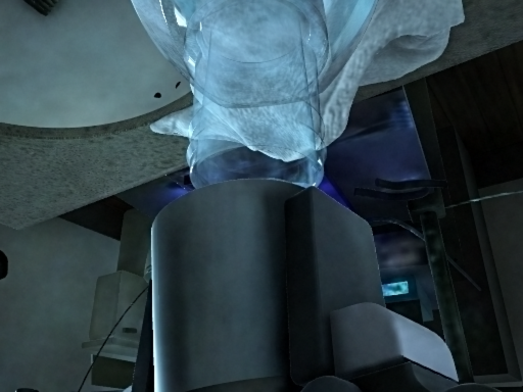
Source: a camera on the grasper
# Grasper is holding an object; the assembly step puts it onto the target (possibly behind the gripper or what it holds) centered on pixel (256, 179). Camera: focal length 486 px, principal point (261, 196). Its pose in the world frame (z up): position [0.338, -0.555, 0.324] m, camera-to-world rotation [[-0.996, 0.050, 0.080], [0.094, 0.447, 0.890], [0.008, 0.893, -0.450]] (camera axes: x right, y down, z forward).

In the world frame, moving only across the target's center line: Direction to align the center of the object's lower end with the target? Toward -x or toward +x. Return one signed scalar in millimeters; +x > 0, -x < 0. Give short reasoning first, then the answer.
Move to the right ≈ 3.5 mm, along [-0.99, 0.12, 0.00]
Move away from the viewer ≈ 1.6 mm, along [0.12, 0.99, 0.00]
x: 3.5 × -0.99 + 1.6 × 0.12 = -3.3 mm
Final answer: -3.3
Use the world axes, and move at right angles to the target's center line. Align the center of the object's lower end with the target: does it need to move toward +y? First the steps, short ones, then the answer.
Move to the right ≈ 3.5 mm, along [-0.99, 0.12, 0.00]
Move away from the viewer ≈ 1.6 mm, along [0.12, 0.99, 0.00]
y: 3.5 × 0.12 + 1.6 × 0.99 = 2.0 mm
Final answer: yes
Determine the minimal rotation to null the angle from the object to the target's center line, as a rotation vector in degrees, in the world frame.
[-5, 6, 0]
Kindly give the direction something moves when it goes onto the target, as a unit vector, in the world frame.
[0.00, 0.00, -1.00]
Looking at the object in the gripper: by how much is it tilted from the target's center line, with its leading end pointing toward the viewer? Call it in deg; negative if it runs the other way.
-6
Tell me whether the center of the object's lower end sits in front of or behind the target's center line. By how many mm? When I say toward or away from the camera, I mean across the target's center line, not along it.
in front, 1.6 mm
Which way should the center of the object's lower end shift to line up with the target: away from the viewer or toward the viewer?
away
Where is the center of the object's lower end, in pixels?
(242, 227)
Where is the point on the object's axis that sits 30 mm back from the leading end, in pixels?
(254, 353)
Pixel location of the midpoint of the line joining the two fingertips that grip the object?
(255, 246)
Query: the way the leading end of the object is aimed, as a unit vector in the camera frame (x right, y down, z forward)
[-0.11, -0.84, 0.53]
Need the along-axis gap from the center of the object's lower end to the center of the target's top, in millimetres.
14.1 mm
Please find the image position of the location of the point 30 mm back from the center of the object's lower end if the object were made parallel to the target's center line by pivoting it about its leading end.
(240, 357)
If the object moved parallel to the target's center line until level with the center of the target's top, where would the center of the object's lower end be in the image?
(242, 176)
